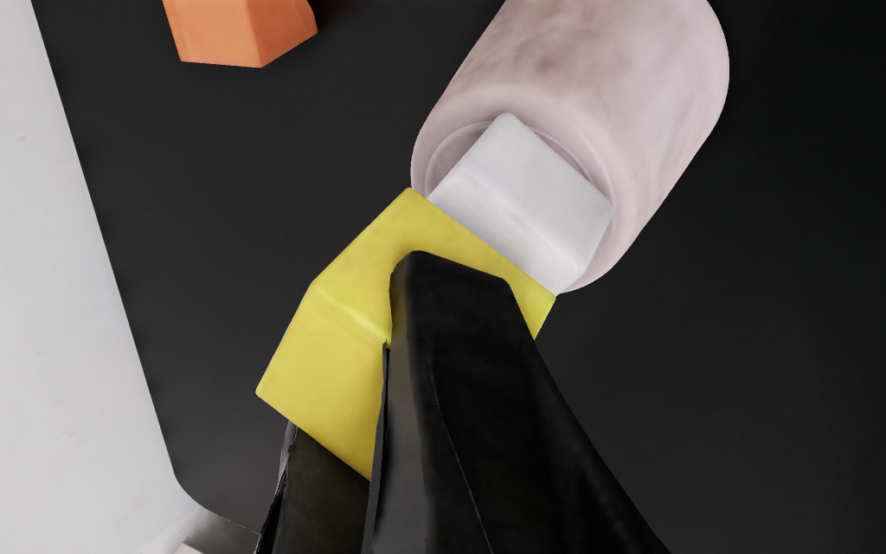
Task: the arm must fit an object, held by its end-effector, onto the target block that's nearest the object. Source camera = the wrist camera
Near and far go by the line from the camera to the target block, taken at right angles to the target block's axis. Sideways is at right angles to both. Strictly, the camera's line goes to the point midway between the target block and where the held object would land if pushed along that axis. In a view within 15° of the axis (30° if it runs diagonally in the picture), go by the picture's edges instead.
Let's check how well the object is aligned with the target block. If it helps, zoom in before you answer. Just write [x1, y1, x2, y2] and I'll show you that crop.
[300, 90, 680, 470]
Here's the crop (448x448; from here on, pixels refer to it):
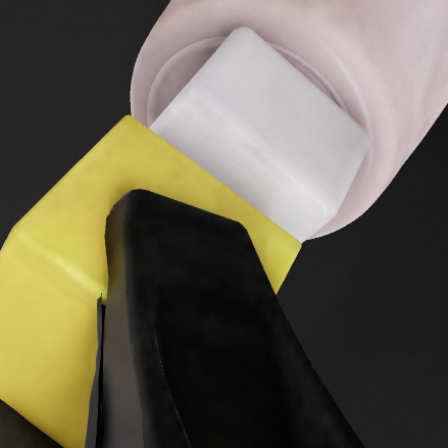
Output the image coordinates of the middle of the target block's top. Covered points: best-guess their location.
[207, 206]
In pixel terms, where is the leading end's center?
[171, 240]
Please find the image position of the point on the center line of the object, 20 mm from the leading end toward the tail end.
[117, 312]
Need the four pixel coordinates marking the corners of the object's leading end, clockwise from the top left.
[128, 110], [308, 242], [208, 352], [55, 238]
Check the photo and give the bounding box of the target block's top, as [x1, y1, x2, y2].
[95, 88, 335, 306]
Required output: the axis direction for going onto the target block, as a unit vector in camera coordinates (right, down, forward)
[0.41, -0.57, 0.72]
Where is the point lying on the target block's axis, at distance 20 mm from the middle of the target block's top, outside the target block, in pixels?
[159, 277]
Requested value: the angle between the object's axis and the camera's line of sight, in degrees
43°
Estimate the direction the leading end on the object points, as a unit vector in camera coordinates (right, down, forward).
[0.41, -0.53, 0.74]
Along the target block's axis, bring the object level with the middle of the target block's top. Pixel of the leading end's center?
[190, 213]
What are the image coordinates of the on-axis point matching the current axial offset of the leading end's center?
[189, 232]
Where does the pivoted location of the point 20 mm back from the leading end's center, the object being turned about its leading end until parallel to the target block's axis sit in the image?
[118, 316]
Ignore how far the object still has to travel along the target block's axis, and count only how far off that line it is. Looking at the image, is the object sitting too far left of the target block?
Yes
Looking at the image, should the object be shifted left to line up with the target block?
No
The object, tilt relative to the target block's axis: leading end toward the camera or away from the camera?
Away
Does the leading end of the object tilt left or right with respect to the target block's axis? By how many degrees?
Right, 1°
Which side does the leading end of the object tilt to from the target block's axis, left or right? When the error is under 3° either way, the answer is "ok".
ok
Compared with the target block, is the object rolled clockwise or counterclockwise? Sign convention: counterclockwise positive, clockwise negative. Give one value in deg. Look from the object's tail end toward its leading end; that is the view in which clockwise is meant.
7
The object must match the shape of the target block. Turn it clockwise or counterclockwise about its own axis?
Clockwise
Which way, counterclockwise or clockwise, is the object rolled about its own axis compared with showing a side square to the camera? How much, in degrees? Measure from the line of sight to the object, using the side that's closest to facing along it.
Counterclockwise, 1°
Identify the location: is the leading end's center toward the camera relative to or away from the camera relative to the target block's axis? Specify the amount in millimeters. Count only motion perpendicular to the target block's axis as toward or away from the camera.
Away, 4 mm
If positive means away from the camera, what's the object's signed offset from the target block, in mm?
+4 mm
